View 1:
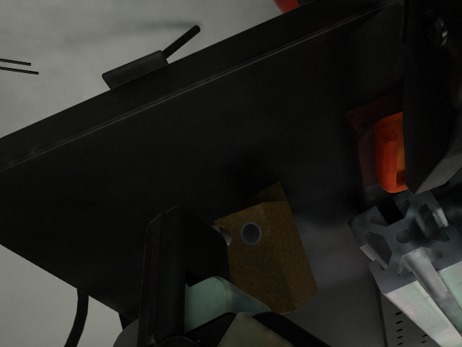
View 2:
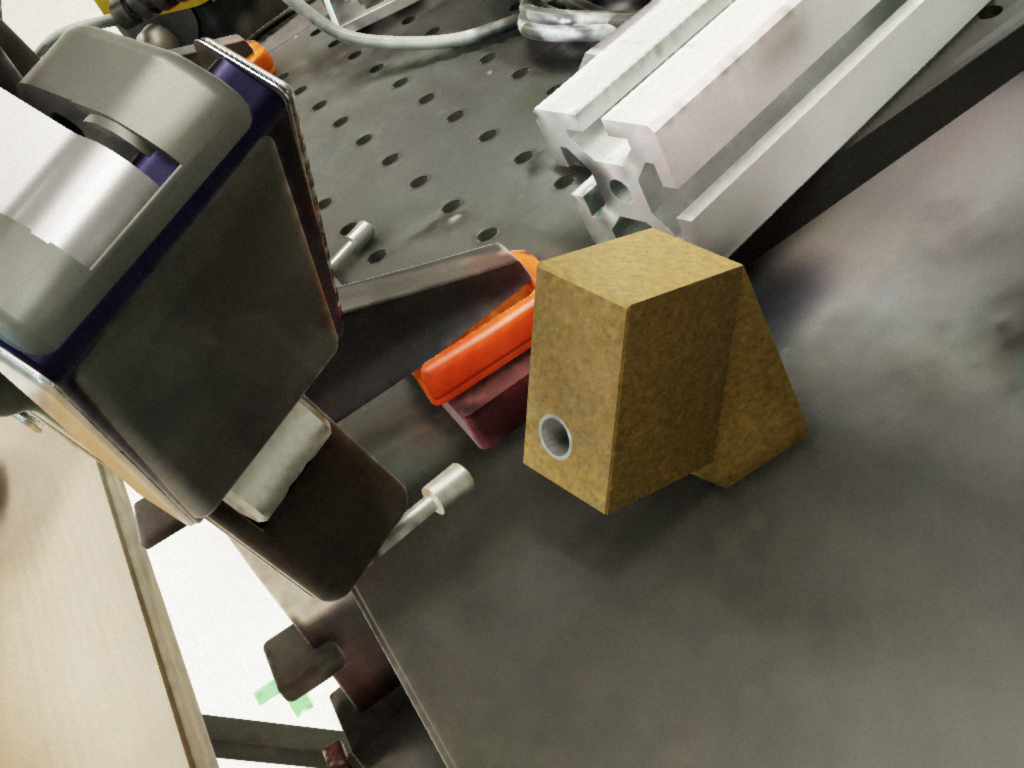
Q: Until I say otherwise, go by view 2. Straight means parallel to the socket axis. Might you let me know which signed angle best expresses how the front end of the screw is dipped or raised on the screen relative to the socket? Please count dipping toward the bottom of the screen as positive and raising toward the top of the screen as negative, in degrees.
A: -15°
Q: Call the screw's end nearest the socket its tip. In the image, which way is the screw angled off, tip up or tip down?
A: Tip up
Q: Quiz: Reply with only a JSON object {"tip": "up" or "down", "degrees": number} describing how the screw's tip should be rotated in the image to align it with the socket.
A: {"tip": "down", "degrees": 15}
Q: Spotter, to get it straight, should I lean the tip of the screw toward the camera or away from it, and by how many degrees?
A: Away from the camera, 13°
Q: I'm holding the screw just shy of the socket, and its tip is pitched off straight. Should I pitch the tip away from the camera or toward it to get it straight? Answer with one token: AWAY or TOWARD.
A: AWAY
